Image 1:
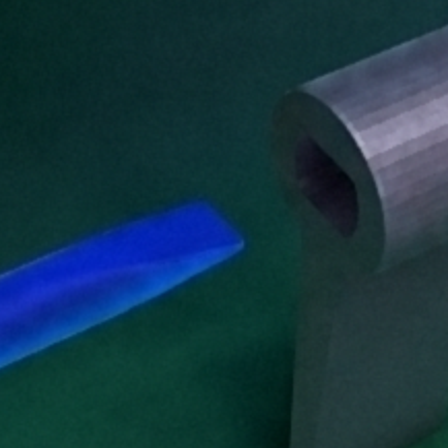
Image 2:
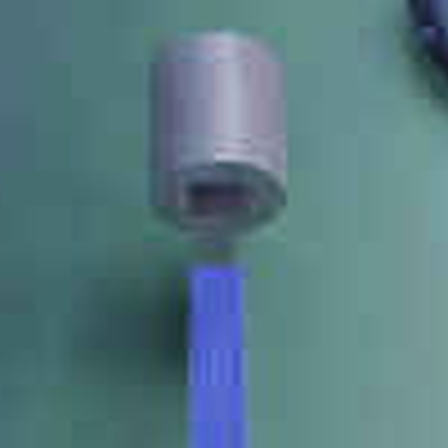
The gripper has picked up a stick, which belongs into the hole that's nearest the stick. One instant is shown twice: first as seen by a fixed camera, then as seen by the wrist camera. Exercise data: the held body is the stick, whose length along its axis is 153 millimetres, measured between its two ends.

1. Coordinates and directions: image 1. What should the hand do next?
It's lined up and straight, so guide it straight in.
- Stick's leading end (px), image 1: (224,223)
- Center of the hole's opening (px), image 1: (326,186)
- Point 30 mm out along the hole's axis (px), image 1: (92,289)
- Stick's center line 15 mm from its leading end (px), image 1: (104,276)
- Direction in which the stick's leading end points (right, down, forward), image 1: [0.78, -0.44, 0.45]
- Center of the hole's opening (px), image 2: (217,199)
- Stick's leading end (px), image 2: (215,267)
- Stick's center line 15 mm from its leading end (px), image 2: (216,351)
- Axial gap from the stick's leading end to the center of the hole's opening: 13.1 mm
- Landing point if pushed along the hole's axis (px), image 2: (213,197)
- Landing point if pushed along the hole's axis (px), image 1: (322,180)
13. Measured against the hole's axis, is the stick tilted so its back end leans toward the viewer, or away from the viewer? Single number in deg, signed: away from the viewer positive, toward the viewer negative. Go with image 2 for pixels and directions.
0
